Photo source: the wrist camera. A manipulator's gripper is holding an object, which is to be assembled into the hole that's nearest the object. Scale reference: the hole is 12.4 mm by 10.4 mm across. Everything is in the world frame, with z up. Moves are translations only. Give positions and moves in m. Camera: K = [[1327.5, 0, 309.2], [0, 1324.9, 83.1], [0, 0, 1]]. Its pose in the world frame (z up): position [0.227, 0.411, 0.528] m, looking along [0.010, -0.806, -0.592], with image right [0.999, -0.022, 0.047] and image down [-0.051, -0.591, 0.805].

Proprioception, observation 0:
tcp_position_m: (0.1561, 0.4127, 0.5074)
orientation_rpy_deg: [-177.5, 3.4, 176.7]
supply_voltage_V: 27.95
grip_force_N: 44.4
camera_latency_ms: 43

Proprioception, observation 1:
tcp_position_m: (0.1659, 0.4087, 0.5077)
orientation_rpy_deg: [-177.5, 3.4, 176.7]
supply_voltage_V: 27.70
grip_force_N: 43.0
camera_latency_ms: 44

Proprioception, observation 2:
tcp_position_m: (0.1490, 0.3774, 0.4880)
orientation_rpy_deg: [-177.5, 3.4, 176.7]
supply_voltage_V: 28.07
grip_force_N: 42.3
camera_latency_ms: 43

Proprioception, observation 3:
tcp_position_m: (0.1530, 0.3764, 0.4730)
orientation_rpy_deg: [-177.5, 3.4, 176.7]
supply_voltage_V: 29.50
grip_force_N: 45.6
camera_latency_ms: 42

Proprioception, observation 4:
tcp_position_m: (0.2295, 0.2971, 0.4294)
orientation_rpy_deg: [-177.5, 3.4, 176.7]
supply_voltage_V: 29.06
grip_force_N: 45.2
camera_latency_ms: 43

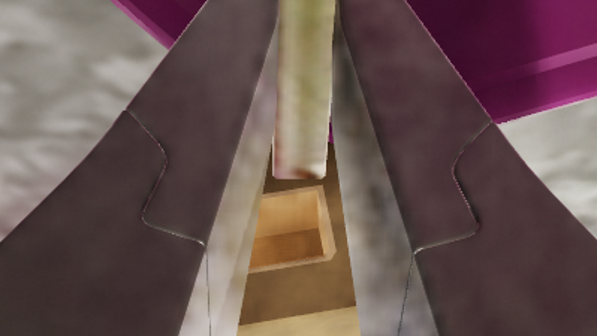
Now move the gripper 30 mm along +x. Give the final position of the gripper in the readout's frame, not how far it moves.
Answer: (0.2595, 0.2971, 0.4294)
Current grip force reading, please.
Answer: 45.2 N
